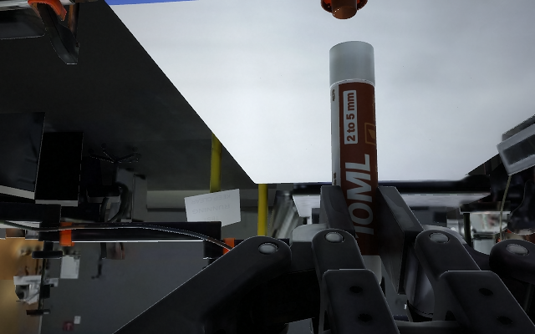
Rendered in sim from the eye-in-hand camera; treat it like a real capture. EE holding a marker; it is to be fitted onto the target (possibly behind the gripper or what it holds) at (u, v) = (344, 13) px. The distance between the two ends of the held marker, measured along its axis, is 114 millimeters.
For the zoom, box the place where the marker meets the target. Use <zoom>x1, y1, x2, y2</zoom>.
<zoom>280, 0, 450, 170</zoom>
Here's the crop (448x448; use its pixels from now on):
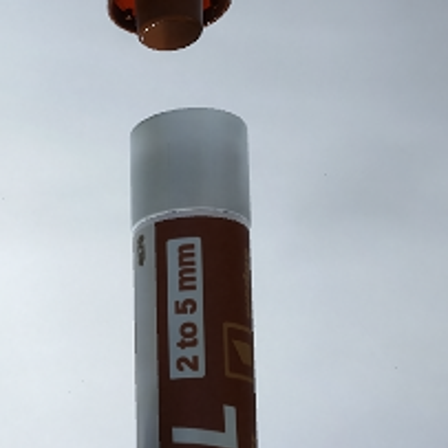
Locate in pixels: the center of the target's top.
(170, 36)
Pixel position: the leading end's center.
(188, 133)
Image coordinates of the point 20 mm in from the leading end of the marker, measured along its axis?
(191, 256)
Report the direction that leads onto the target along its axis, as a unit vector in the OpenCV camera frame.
[0.00, -0.98, 0.21]
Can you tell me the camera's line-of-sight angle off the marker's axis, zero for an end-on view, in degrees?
65.0
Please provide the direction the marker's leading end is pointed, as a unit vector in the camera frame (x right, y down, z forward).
[0.01, -0.98, 0.19]
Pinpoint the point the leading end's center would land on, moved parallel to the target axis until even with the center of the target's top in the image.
(184, 47)
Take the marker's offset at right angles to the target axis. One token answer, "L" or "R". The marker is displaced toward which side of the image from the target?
R
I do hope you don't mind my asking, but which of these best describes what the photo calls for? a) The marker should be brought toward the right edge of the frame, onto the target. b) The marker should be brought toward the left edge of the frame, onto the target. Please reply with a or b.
b
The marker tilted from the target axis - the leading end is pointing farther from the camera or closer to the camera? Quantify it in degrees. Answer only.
1.0 degrees closer
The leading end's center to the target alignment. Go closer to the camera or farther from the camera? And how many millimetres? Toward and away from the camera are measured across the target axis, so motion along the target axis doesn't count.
3.6 mm closer
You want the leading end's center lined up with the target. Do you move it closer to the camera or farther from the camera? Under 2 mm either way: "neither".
Closer
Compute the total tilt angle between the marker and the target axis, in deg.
1.3
